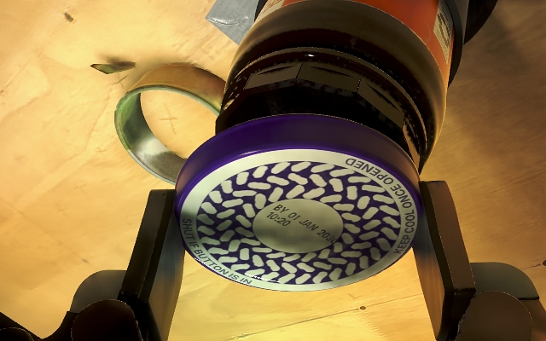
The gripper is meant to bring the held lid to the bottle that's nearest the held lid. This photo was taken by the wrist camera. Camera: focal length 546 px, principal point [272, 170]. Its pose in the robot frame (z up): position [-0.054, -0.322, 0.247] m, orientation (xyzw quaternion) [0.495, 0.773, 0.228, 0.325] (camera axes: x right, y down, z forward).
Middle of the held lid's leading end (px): [297, 202]
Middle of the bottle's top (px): [310, 166]
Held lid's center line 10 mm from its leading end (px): [297, 232]
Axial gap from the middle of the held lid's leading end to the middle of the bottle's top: 0.013 m
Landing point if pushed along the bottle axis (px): [308, 170]
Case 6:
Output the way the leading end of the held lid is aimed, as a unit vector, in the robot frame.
[0.02, -0.27, -0.96]
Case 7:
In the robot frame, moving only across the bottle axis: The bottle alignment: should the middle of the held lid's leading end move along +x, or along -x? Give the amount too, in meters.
-x, 0.002 m
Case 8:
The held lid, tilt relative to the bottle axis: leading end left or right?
Left
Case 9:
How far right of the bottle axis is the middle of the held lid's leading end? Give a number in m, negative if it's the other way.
0.000
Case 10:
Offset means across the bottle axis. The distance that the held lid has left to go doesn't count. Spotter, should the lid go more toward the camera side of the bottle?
Yes
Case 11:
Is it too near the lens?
No
